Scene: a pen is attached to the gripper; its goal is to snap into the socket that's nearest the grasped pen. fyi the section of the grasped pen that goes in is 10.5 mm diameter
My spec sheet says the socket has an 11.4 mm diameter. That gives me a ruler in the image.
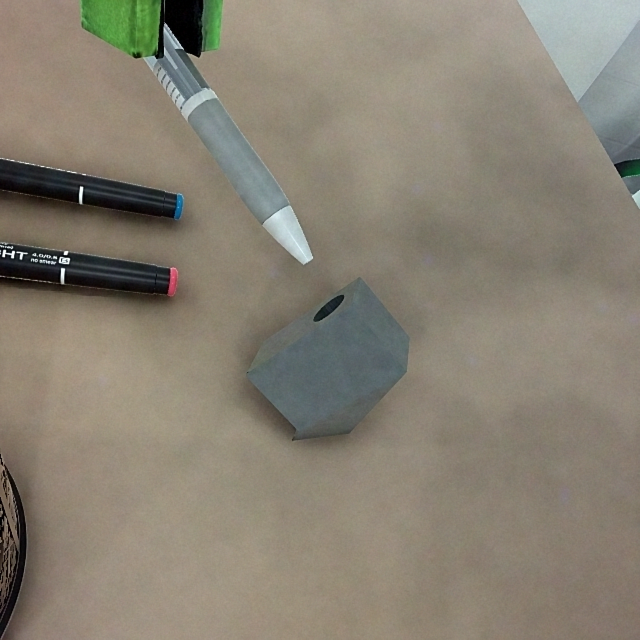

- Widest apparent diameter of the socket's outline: 40 px
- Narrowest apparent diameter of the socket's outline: 10 px
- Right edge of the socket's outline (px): (344, 295)
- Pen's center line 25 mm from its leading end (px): (256, 187)
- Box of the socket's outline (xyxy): [313, 294, 344, 322]
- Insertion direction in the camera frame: [0.63, 0.73, 0.27]
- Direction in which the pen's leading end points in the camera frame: [0.57, 0.82, 0.04]
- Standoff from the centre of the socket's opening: 0.0136 m
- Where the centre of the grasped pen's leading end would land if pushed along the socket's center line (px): (338, 297)
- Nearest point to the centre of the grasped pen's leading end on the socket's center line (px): (297, 272)
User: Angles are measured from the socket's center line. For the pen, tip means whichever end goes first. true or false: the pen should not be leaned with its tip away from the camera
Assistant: false
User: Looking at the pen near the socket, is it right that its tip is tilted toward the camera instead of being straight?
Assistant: Yes
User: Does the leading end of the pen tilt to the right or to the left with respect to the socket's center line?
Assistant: Left
